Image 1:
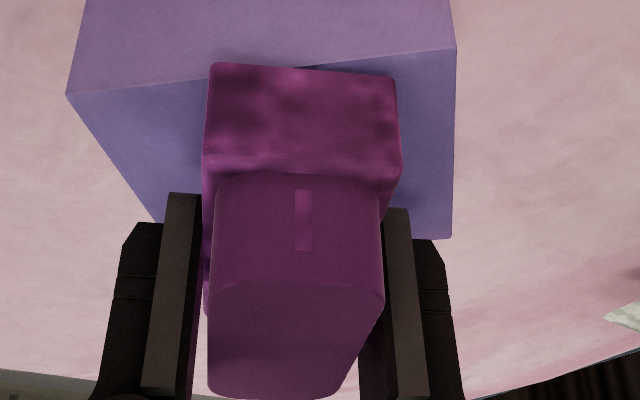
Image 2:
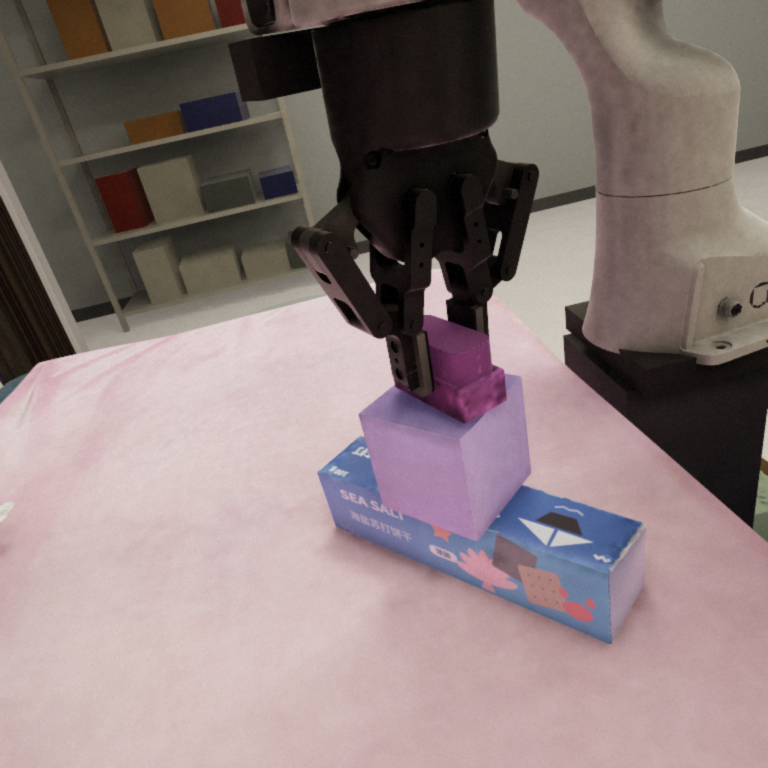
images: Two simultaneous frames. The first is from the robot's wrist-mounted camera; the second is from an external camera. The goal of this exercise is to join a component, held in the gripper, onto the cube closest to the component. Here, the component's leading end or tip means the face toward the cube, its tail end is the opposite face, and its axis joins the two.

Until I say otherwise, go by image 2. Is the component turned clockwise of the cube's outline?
Yes.
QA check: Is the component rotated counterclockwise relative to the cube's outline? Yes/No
No
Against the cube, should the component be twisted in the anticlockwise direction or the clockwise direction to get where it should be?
anticlockwise
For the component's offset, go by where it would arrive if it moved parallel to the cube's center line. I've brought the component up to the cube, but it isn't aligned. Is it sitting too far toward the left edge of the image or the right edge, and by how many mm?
The right edge, 4.4 mm
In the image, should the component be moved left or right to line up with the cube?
Left
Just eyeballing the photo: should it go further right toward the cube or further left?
It should go further left.
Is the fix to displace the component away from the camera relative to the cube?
Yes
